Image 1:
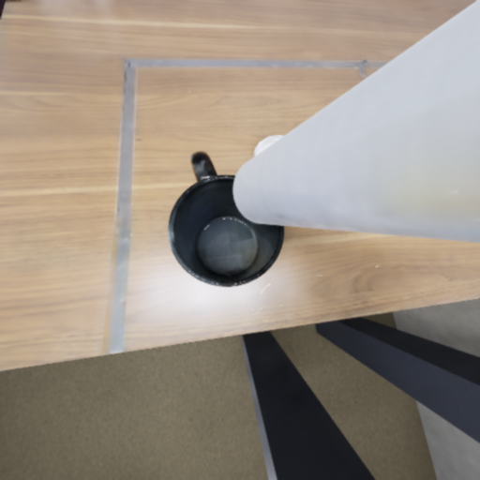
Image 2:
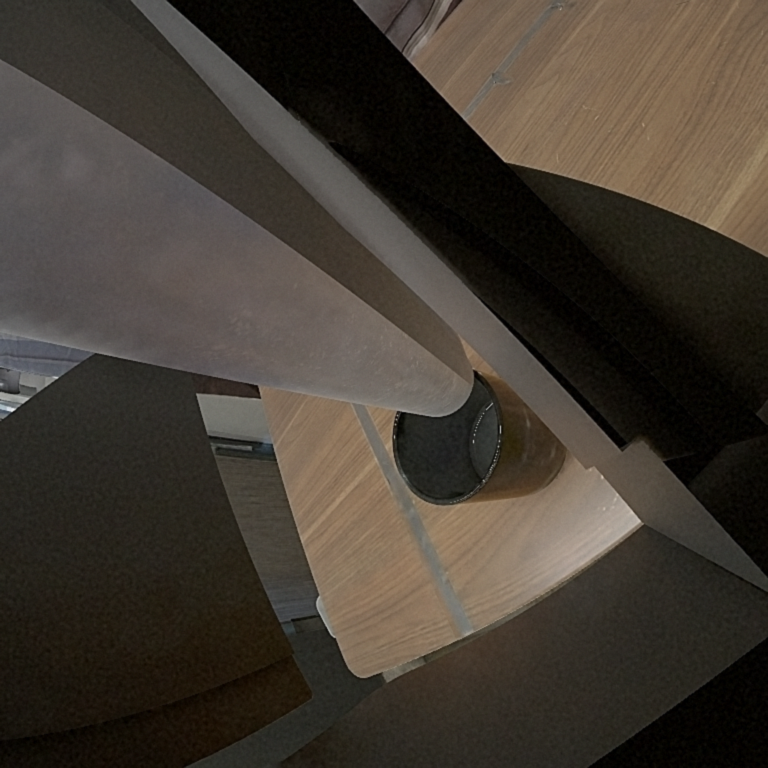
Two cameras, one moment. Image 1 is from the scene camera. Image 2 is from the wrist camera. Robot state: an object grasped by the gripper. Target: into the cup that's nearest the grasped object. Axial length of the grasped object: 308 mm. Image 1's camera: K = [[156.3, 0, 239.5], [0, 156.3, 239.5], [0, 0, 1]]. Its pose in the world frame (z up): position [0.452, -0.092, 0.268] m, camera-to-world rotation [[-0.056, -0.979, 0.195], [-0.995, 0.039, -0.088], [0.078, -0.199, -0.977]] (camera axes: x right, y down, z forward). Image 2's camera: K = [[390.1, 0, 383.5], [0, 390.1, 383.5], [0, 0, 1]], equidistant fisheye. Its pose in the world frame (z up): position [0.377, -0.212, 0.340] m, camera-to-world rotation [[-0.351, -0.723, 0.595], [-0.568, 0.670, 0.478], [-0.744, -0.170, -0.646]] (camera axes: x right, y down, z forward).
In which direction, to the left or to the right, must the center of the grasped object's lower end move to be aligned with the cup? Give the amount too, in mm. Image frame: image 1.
Left, 17.8 mm

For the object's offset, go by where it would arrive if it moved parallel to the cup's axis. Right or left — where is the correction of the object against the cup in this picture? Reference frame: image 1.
Left

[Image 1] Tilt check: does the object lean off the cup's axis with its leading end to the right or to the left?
Left

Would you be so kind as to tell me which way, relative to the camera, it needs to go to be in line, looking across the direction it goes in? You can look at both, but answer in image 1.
Toward the camera

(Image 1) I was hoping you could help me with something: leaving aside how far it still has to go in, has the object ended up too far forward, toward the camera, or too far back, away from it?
back

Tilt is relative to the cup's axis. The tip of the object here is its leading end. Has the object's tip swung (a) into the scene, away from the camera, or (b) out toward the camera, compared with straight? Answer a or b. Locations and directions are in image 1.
a

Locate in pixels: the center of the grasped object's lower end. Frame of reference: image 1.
(261,192)

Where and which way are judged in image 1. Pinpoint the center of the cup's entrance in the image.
(227,226)

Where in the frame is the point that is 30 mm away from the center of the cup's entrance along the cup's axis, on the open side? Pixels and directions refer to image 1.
(228,211)

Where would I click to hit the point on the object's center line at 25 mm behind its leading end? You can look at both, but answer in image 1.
(283,186)

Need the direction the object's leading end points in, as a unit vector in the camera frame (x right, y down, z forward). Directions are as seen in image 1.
[-0.41, -0.14, 0.90]

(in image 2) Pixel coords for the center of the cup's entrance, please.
(440,433)

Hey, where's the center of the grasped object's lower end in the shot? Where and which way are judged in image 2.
(436,379)

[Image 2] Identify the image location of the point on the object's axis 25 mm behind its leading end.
(426,373)

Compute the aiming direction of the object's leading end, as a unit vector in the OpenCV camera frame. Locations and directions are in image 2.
[0.36, 0.13, 0.92]

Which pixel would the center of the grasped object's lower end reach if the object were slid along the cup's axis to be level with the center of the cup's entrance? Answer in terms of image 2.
(451,383)

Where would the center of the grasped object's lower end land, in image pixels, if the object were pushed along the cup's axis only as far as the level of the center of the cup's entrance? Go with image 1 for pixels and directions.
(257,201)

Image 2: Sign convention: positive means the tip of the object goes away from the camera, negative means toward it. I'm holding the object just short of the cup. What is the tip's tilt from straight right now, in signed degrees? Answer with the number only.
27.6

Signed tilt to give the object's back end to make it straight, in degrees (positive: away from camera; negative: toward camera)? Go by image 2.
+27.6°

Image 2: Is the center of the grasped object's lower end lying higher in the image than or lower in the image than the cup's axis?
Higher

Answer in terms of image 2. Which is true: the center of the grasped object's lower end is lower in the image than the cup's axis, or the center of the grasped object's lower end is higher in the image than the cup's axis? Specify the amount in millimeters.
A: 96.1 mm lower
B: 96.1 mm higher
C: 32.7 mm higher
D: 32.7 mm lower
C
